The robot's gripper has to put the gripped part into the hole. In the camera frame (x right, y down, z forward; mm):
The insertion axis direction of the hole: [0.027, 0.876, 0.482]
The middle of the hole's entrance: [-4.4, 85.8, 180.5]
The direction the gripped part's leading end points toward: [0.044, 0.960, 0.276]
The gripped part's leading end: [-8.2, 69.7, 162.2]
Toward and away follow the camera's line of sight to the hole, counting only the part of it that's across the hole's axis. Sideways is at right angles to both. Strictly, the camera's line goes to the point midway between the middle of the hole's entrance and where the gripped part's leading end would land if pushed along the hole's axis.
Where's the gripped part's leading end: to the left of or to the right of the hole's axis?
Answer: Left
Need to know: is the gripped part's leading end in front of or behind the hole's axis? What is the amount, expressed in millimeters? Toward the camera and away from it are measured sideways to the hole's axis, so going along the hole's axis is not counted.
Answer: In front, 8 mm
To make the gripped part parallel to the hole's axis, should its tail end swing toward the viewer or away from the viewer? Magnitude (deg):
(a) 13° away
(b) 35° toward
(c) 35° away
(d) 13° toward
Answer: d
